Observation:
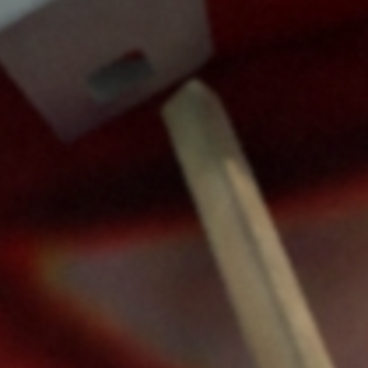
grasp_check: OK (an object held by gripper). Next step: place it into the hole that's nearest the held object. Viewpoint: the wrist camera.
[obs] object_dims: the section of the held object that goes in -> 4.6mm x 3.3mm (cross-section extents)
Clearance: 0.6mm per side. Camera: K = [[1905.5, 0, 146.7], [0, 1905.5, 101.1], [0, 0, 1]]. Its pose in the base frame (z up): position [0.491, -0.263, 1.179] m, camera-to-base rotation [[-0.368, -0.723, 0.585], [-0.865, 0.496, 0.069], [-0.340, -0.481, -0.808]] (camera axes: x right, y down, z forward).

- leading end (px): [188, 104]
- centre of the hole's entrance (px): [119, 76]
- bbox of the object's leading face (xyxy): [158, 76, 219, 131]
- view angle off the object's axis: 32 degrees
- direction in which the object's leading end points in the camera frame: [-0.18, -0.49, 0.85]
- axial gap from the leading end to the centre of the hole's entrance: 3 mm
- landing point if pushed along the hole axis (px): [175, 78]
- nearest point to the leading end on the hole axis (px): [132, 102]

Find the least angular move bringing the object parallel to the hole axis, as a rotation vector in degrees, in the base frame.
[0, -23, 2]

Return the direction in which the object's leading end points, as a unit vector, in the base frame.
[0.92, -0.03, -0.39]

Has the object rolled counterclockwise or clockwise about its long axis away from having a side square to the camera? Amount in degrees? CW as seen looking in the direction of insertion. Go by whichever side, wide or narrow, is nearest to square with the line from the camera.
counterclockwise, 26 degrees

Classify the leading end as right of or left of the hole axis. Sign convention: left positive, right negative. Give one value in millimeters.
-4

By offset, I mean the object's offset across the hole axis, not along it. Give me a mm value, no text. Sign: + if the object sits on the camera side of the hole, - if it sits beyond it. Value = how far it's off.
-4

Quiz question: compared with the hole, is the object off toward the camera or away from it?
Away from it

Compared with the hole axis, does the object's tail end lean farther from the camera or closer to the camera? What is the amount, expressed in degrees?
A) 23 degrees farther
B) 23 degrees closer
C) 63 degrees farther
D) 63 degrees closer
B

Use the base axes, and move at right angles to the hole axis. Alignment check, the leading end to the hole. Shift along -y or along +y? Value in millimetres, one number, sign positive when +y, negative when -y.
4

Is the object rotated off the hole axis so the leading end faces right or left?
right

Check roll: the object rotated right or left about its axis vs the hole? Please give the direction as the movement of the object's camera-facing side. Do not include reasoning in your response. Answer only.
left

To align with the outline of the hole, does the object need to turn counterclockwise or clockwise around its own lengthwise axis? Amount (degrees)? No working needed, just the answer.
clockwise, 18 degrees

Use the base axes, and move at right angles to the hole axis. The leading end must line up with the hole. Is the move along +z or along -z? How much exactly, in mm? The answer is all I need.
+z, 4 mm
